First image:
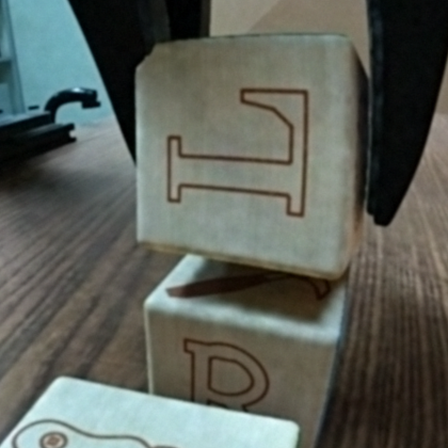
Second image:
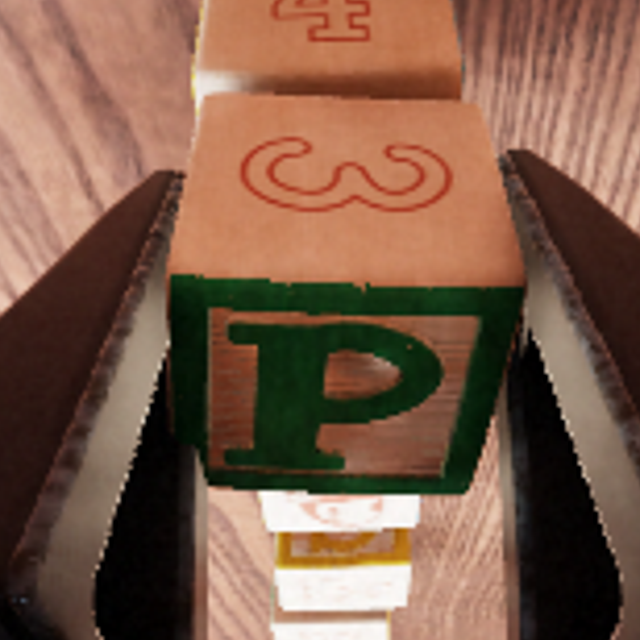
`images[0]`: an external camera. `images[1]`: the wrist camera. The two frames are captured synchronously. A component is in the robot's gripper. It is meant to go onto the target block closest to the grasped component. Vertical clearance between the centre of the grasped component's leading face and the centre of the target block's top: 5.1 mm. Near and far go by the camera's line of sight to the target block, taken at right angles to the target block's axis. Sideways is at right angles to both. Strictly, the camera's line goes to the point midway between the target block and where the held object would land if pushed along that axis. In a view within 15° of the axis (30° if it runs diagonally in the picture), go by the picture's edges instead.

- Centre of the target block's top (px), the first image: (260, 272)
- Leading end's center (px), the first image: (261, 244)
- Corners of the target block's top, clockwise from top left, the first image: (203, 231), (352, 251), (341, 337), (140, 299)
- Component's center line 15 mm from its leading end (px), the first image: (266, 149)
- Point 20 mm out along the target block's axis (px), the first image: (262, 151)
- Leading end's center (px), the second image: (333, 205)
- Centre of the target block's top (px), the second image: (331, 170)
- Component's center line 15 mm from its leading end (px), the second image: (334, 295)
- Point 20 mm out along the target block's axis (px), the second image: (333, 310)
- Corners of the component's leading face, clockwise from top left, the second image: (201, 85), (483, 97), (446, 305), (200, 295)
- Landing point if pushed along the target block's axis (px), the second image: (332, 173)
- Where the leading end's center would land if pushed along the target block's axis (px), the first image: (260, 273)
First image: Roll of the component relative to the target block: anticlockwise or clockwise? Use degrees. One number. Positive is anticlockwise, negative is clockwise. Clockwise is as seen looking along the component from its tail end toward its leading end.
-5.3
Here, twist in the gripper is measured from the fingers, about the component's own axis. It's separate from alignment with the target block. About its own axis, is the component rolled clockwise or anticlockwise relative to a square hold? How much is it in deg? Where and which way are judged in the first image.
6.2° clockwise
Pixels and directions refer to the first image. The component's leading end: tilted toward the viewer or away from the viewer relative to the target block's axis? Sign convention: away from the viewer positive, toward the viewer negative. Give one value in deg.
-10.6
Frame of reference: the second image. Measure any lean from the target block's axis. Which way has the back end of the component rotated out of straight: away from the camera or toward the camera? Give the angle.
Toward the camera, 10.8°
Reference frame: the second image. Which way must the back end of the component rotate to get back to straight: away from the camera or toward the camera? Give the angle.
Away from the camera, 10.8°
